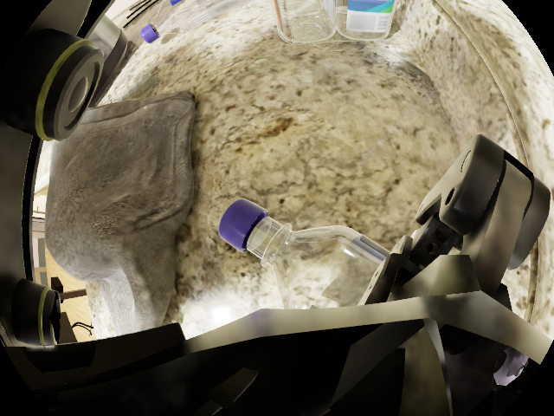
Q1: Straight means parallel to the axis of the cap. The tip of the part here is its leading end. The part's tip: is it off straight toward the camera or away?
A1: Away, by 7°.
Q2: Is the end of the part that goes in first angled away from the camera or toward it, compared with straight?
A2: away
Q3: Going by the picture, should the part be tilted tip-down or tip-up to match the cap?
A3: tip-down
